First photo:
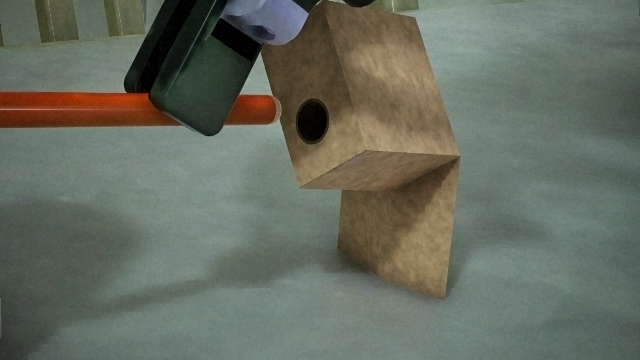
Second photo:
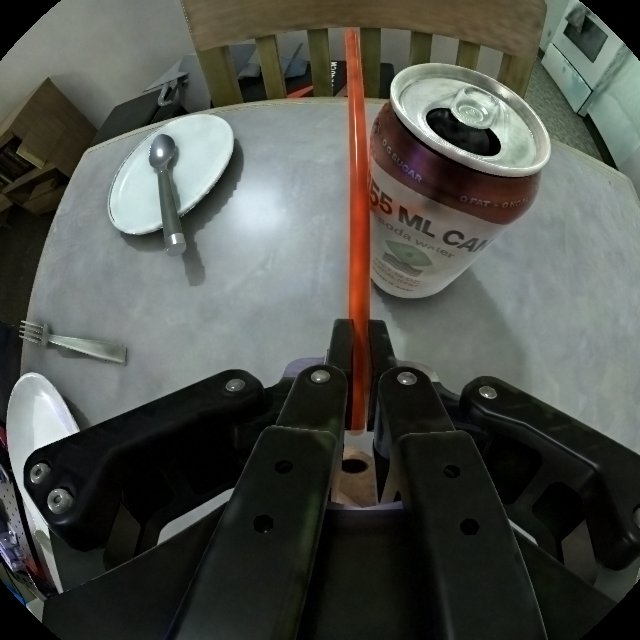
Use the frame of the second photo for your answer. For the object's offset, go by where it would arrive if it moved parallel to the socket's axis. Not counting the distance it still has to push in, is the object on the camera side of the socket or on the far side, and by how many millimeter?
On the camera side, 2.3 mm.
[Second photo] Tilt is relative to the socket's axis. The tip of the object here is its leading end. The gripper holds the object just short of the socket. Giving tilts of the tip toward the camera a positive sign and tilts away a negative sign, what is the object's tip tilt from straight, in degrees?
+4.0°
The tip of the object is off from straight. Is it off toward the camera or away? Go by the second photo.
toward
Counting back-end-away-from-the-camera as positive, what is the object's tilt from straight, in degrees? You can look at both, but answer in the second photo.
4.0 degrees
